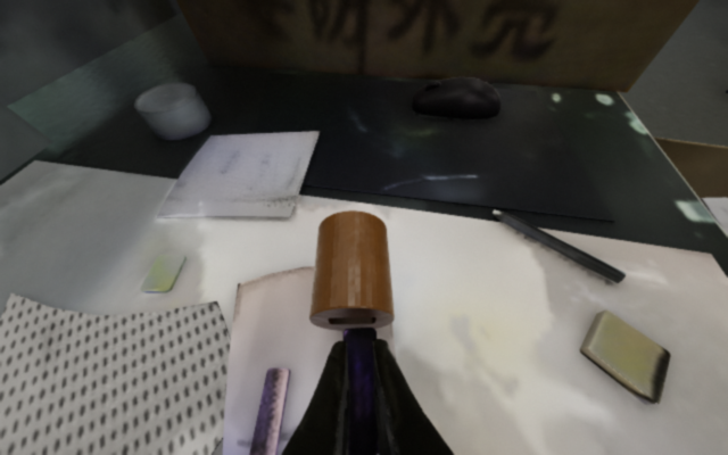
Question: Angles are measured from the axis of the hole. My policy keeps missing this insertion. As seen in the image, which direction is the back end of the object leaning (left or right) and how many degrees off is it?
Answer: Right, 2 degrees

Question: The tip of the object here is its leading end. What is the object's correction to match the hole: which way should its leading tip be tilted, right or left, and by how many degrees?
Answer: Right, 2 degrees

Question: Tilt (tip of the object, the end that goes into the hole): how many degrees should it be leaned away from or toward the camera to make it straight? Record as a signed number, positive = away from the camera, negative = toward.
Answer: 16°

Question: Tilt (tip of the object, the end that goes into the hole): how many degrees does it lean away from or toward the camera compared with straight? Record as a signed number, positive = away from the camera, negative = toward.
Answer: -16°

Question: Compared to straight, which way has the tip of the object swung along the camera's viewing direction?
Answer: Toward the camera

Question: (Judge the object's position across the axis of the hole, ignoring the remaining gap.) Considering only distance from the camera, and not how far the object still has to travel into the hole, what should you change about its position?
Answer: Move it closer to the camera

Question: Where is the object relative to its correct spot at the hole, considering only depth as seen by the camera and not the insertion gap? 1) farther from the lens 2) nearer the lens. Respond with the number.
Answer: 1

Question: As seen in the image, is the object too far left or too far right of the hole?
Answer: Too far right
